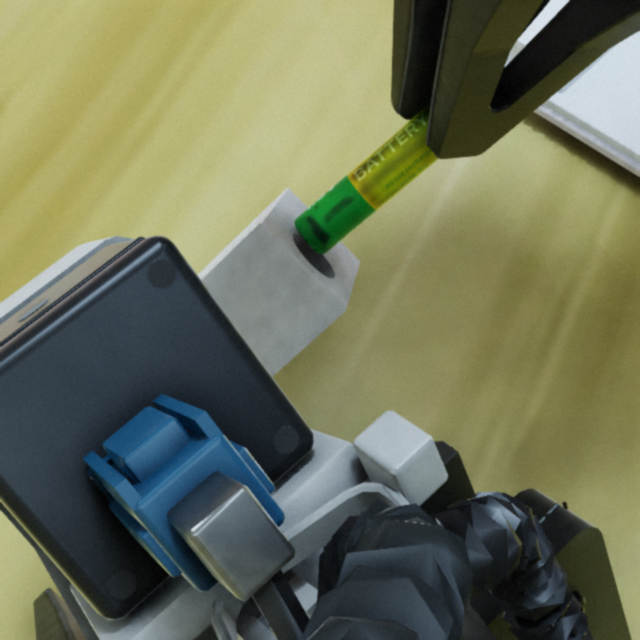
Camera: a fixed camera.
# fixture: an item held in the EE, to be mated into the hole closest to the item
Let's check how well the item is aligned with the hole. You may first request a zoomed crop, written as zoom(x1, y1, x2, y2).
zoom(240, 110, 460, 330)
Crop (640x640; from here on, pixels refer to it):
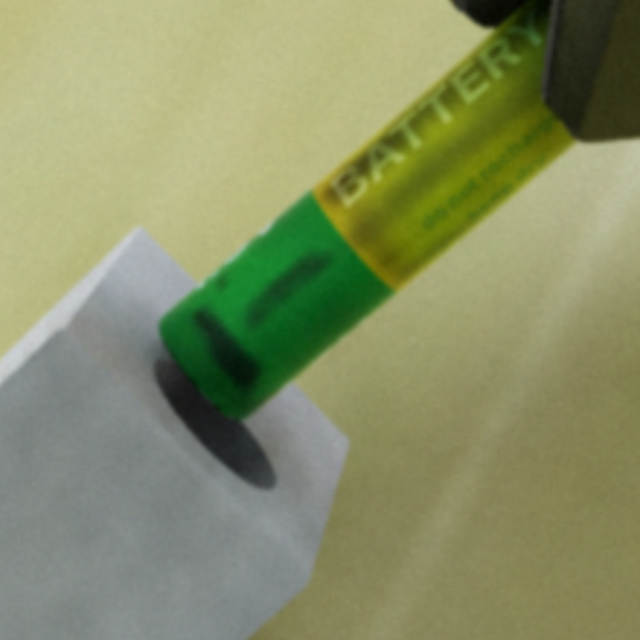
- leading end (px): [198, 373]
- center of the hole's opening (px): [215, 424]
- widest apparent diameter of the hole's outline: 173 px
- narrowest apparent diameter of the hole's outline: 45 px
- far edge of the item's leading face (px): [207, 364]
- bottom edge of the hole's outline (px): [274, 488]
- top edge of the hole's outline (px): [156, 360]
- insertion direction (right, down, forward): [-0.71, 0.64, 0.30]
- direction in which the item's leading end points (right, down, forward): [-0.75, 0.62, 0.24]
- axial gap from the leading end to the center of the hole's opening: 0.6 mm
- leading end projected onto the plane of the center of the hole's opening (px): [192, 378]
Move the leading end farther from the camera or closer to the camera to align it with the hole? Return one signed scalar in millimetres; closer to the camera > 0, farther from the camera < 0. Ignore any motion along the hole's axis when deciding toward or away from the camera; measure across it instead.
+4.4
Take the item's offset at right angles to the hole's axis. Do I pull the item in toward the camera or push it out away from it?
Pull it in toward the camera, 4.4 mm.
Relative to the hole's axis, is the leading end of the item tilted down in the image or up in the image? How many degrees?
up, 3 degrees
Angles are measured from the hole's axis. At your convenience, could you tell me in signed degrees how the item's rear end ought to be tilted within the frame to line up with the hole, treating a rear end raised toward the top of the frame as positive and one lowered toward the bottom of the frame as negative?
+3°
